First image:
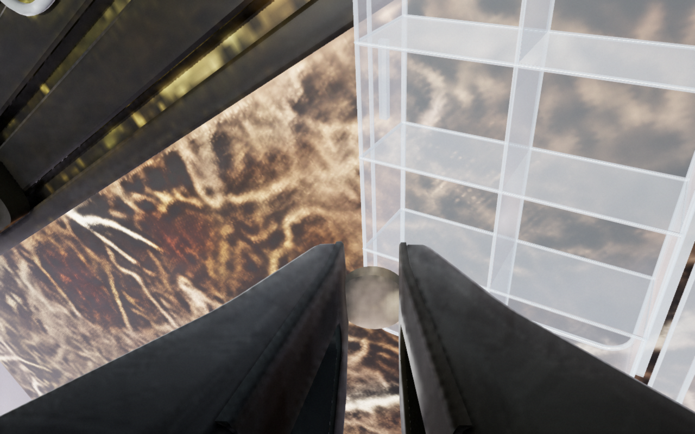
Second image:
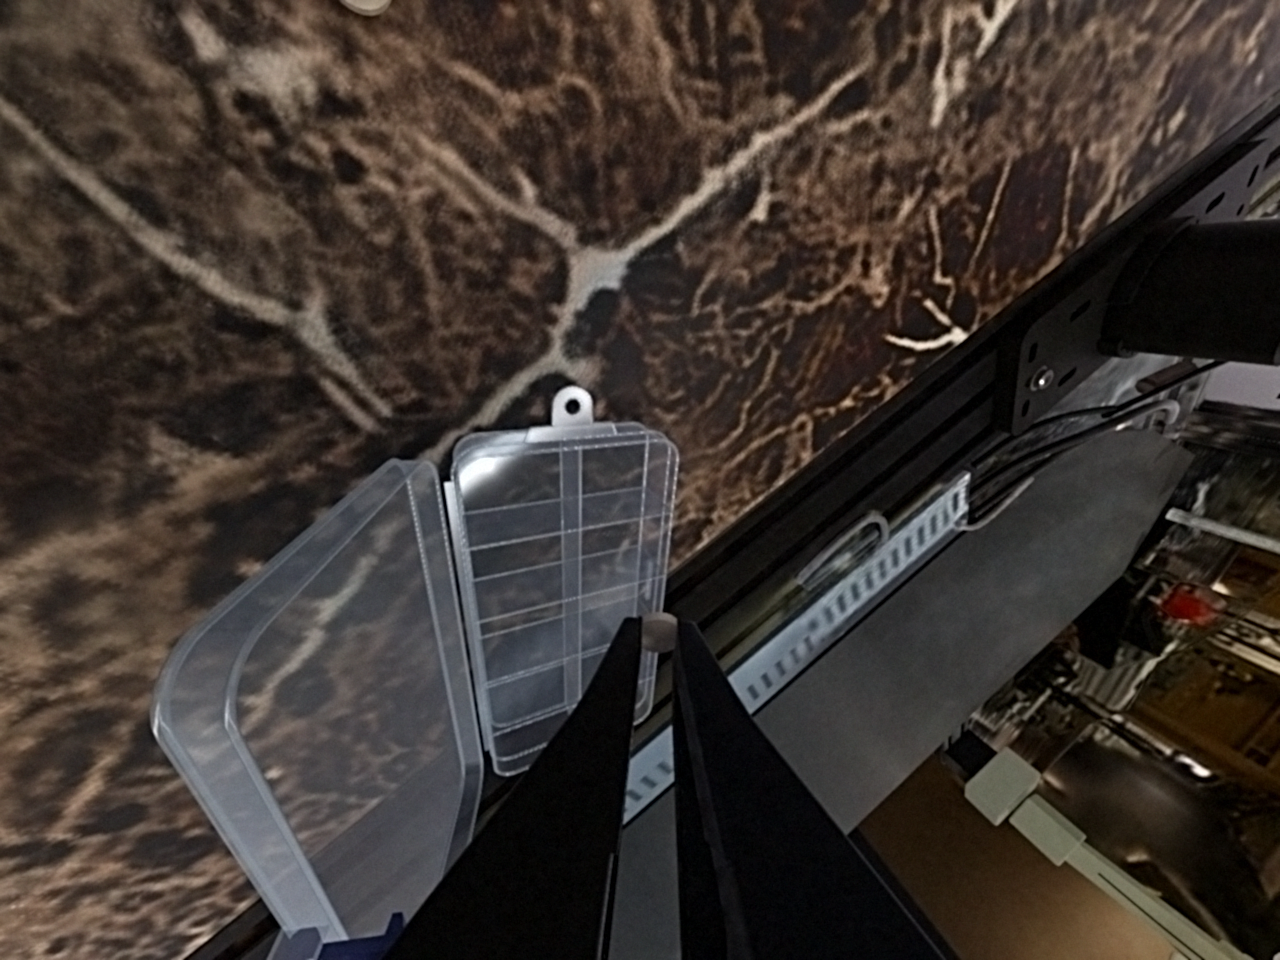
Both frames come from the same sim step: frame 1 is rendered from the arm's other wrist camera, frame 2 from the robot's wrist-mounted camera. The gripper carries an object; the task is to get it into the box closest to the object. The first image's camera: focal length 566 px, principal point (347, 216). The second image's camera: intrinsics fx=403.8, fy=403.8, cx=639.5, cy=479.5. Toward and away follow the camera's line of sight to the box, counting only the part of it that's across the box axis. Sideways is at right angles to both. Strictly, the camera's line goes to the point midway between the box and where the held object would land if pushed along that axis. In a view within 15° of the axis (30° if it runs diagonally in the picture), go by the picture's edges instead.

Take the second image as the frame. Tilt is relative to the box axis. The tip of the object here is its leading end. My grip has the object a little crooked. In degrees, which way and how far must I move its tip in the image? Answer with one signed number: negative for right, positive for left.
24.4°

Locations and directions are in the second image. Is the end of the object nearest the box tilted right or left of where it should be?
right

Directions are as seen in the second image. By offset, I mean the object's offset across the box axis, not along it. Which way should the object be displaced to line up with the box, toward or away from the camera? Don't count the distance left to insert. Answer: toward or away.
away

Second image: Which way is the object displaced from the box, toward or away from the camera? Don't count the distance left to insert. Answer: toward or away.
toward
